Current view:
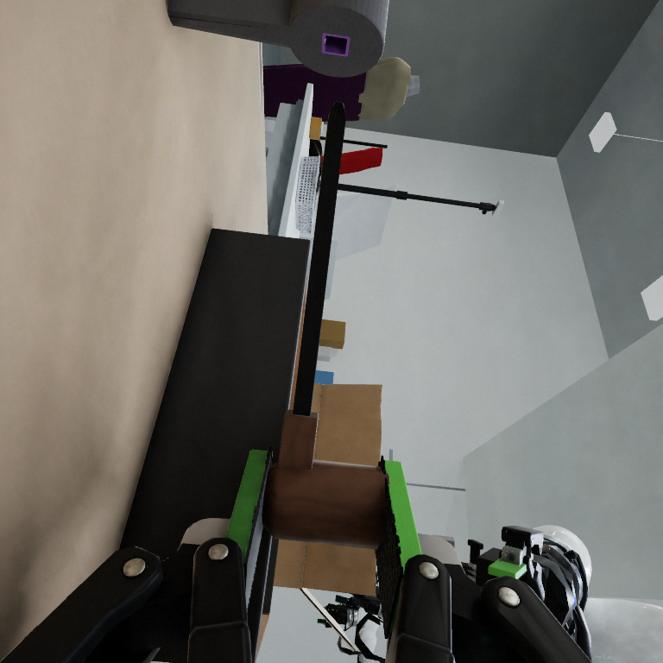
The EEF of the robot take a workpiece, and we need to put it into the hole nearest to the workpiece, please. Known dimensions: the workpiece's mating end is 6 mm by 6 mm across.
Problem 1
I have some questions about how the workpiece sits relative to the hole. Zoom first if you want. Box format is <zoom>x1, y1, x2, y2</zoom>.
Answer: <zoom>210, 10, 460, 260</zoom>
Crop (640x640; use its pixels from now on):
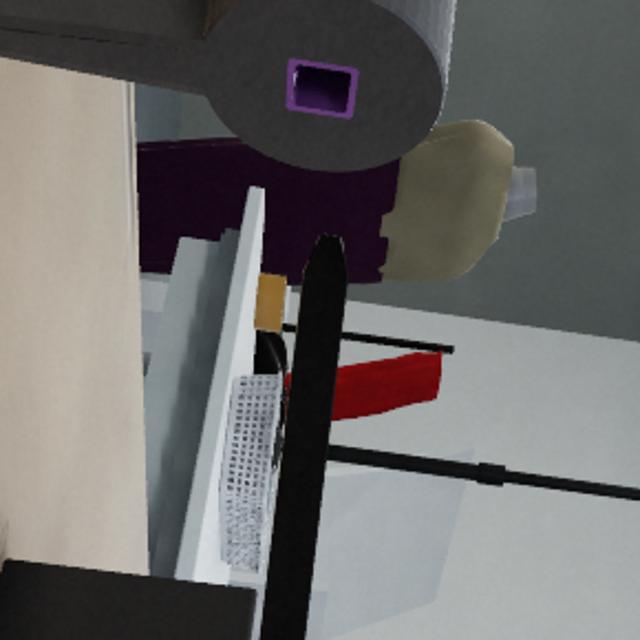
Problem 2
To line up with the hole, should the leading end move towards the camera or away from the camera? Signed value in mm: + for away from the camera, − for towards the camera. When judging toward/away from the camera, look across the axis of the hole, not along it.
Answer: 1.7
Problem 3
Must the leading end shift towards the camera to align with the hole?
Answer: no
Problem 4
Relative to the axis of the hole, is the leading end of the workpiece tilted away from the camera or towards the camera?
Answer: towards
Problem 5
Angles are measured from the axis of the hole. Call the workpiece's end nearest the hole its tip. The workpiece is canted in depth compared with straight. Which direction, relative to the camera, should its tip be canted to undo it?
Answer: Away from the camera
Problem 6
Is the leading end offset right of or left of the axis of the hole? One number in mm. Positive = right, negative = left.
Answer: 3.6
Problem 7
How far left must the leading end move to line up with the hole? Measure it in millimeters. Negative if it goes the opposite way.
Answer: 3.6
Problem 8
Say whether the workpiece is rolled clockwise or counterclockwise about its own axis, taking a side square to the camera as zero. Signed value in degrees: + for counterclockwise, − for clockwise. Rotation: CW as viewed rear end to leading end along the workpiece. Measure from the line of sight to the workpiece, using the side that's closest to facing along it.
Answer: 1.2
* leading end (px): (330, 239)
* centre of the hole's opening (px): (321, 89)
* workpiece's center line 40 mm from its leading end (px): (294, 536)
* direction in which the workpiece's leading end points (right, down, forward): [0.12, -0.99, 0.02]
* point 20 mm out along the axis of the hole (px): (304, 227)
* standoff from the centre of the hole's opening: 22.2 mm
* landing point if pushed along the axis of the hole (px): (348, 84)
